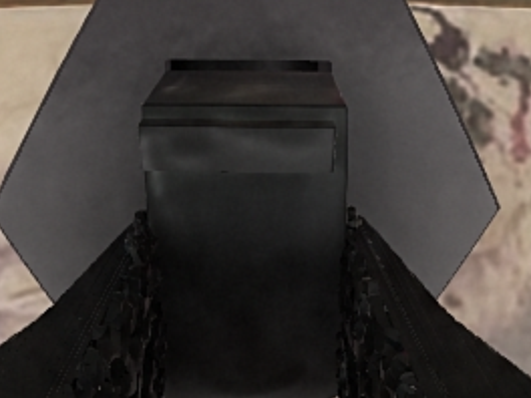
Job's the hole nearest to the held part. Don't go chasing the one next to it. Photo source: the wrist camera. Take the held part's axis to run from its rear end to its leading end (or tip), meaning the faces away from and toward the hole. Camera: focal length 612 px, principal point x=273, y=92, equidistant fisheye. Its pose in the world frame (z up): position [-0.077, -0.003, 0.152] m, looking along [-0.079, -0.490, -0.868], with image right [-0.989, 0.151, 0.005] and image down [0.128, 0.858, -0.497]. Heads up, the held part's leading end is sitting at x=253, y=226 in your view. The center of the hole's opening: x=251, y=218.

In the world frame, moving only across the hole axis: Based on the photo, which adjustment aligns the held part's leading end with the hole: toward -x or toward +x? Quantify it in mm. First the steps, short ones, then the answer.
Move to the right ≈ 0.0 mm, along [-1.00, -0.03, 0.03]
Move away from the viewer ≈ -0.1 mm, along [-0.04, 0.76, -0.65]
x: 0.0 × -1.0 + -0.1 × -0.04 = 0.0 mm
Answer: 0.0 mm

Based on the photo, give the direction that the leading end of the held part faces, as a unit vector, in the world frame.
[-0.10, -0.70, -0.71]

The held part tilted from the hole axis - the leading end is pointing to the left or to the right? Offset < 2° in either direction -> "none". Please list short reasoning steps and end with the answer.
Leading end at x=253, y=226
20 mm back along its center line: x=250, y=288
If it were straight, that would be at x=262, y=278
The difference has a component of 13.8 px to the left
At about 6.76 px/mm, that's 13.8 / 6.76 = 2.0 mm
Its rear end leans asin(2.0 / 20) = 6° that way, so its leading end points to the right
Answer: Right

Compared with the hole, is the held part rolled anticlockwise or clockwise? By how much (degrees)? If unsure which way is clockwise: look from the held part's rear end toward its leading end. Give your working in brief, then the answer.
Across its leading end, its midline runs from x=168, y=225 to x=338, y=226
Matched to the hole, that would run from x=168, y=223 to x=337, y=228
So it's rolled about 1° anticlockwise
Answer: 1° anticlockwise

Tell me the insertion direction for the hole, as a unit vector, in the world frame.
[0.00, -0.65, -0.76]

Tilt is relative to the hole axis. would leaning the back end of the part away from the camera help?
no

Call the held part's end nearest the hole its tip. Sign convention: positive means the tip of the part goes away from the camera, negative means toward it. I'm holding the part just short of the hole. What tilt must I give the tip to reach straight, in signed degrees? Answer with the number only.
4

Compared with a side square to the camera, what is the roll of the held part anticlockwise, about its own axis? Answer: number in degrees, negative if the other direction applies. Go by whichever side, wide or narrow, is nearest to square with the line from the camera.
+2

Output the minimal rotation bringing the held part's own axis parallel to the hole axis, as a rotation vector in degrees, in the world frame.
[4, -4, 4]
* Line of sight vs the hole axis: 22°
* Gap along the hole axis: 4.1 mm
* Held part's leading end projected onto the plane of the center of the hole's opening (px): x=251, y=218
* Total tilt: 7°
